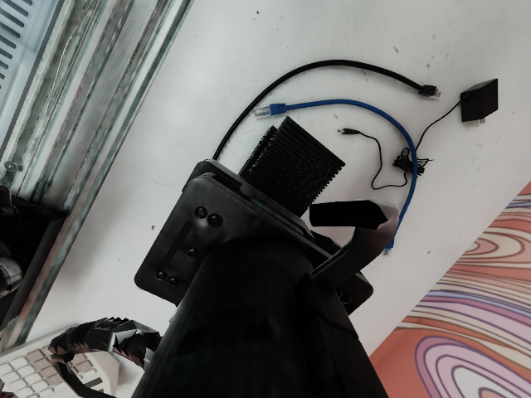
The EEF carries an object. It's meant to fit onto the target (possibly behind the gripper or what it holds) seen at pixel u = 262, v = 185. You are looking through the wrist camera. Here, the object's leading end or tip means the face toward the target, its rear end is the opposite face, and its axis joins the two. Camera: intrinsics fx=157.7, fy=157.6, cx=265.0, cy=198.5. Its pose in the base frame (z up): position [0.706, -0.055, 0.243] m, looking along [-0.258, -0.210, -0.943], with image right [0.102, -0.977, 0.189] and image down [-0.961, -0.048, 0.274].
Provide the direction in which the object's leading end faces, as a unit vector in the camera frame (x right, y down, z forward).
[-0.02, -0.31, 0.95]
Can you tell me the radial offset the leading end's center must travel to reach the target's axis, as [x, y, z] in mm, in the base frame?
[4.0, 0.3, 0.0]
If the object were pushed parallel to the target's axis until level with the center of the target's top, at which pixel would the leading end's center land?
x=261, y=188
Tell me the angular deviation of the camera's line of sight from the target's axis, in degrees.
15
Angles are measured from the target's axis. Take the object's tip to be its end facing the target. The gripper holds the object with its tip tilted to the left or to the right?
The tip is tilted to the right.
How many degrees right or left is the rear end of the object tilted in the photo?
10° left.
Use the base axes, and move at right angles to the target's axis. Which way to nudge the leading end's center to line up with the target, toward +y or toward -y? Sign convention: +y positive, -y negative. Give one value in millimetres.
0.3
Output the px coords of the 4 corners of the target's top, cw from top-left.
x=272, y=124, x=310, y=156, x=253, y=236, x=212, y=214
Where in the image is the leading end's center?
x=268, y=196
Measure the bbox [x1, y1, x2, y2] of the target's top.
[212, 124, 310, 236]
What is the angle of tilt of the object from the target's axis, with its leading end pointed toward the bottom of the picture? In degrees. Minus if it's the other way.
-2
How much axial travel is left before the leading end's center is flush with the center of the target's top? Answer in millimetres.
Hard to tell when looking along the axis: about 36 to 59 mm. A side view would help.
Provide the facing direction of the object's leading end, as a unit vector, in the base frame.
[0.04, -0.16, -0.99]
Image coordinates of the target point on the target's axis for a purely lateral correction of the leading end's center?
x=268, y=193
